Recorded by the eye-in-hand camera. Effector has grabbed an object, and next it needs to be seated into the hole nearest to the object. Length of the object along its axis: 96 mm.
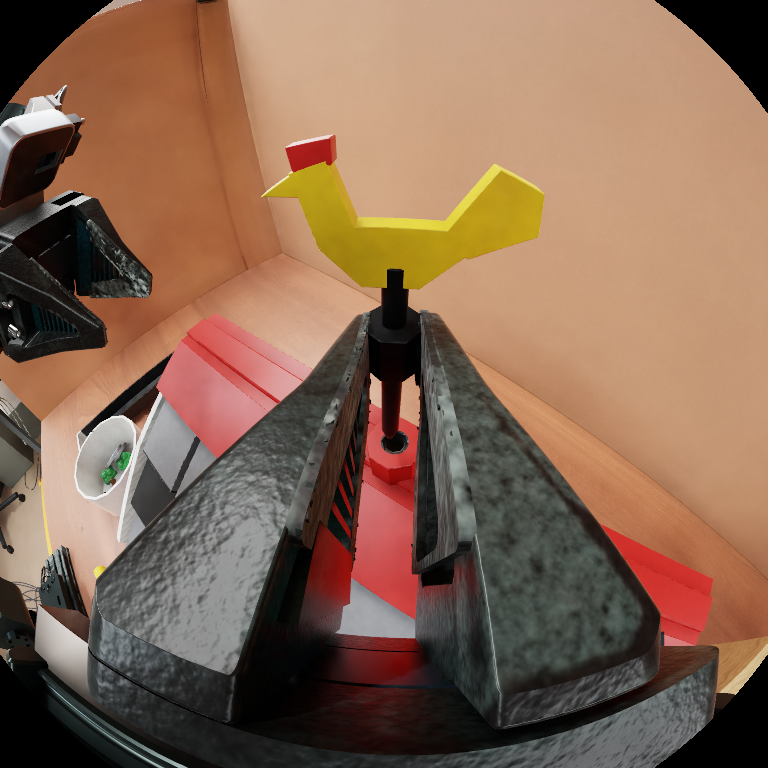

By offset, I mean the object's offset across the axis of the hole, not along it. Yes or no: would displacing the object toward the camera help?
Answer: No

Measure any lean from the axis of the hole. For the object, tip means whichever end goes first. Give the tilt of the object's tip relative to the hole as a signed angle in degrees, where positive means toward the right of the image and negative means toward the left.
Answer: -4°

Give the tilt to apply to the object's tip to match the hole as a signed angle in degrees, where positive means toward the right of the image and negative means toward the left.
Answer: +4°

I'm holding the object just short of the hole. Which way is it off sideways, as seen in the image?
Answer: Left.
